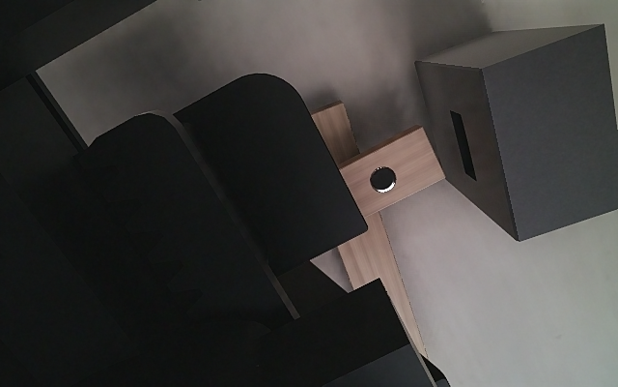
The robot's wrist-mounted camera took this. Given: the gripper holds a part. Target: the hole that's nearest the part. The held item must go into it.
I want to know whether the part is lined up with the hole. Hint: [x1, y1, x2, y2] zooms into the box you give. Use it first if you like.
[320, 40, 520, 240]
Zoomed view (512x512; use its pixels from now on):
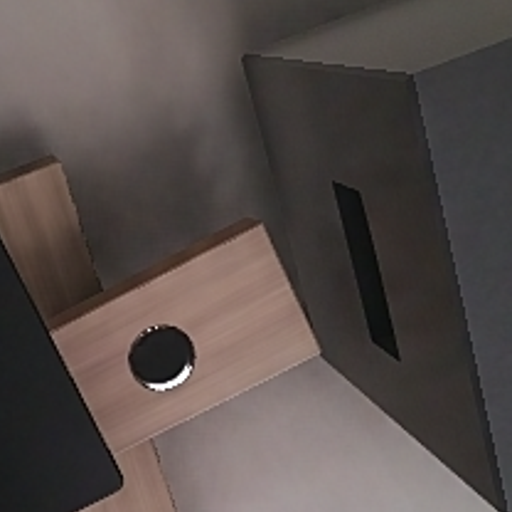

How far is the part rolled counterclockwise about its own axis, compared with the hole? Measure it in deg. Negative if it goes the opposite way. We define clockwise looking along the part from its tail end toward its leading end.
4

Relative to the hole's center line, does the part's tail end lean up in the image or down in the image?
down

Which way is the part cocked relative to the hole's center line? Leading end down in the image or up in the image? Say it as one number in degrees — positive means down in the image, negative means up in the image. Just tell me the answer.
-8

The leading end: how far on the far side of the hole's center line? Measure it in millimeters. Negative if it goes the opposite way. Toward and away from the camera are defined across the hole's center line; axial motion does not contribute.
12.9

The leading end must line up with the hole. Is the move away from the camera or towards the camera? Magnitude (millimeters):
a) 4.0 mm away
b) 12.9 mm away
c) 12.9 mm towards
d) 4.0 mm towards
c
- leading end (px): (285, 283)
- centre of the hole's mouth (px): (366, 271)
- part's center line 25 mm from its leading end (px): (97, 379)
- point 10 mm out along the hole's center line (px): (277, 302)
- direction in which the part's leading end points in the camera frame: [0.89, -0.45, -0.10]
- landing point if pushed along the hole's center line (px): (331, 267)
